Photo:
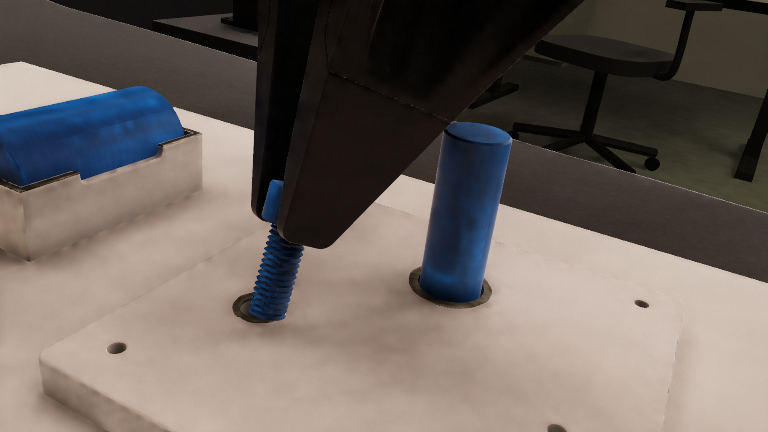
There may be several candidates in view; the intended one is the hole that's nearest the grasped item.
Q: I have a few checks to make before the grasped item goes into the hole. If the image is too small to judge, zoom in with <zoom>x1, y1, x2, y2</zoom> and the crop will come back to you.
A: <zoom>190, 190, 390, 390</zoom>
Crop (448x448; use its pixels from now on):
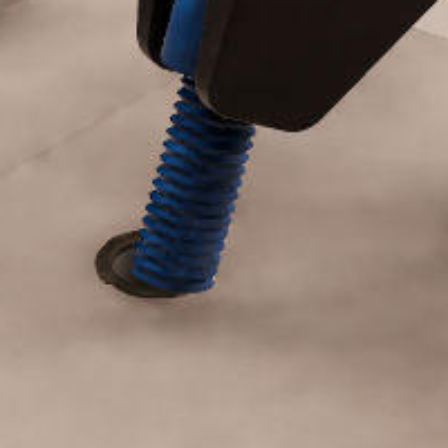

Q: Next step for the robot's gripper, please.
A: Tilt the grasped item's tail end 12° to the left and 16° nearer to the camera, pivoting on its bottom. Move the grasped item 1 mm to the left and 8 mm further from the camera. Then guide it straight in.
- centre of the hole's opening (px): [156, 262]
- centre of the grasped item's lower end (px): [171, 276]
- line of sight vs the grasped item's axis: 72°
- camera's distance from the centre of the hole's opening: 15.2 cm
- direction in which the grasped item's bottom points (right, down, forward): [-0.27, 0.95, 0.13]
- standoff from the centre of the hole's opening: 4 mm
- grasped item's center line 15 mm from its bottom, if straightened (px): [177, 139]
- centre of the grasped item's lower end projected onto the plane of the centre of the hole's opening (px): [169, 311]
